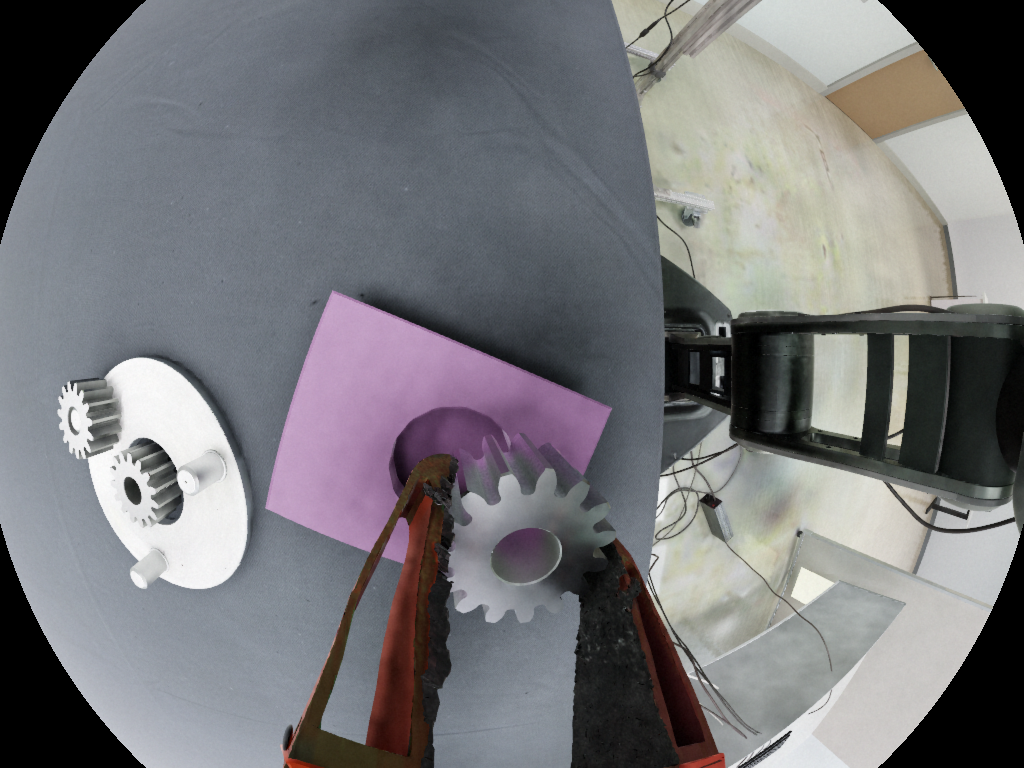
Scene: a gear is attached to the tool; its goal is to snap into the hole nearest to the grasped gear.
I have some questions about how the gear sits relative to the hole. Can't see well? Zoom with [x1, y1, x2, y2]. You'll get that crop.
[300, 320, 620, 640]
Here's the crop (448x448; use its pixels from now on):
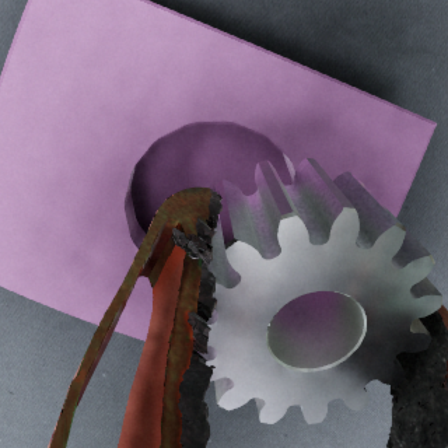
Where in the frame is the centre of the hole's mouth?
(214,209)
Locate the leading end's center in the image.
(287,259)
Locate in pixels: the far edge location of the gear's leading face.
(310,339)
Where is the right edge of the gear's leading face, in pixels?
(387,226)
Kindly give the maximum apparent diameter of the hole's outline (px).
177 px
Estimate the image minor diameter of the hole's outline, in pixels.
168 px
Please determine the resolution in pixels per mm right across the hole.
3.8
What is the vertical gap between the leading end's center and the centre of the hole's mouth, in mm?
36 mm
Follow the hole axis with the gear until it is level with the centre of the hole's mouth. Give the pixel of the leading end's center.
(261,204)
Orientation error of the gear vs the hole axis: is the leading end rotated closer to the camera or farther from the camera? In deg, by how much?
closer, 4.5 degrees
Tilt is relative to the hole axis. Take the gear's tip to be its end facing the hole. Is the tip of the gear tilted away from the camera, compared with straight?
No
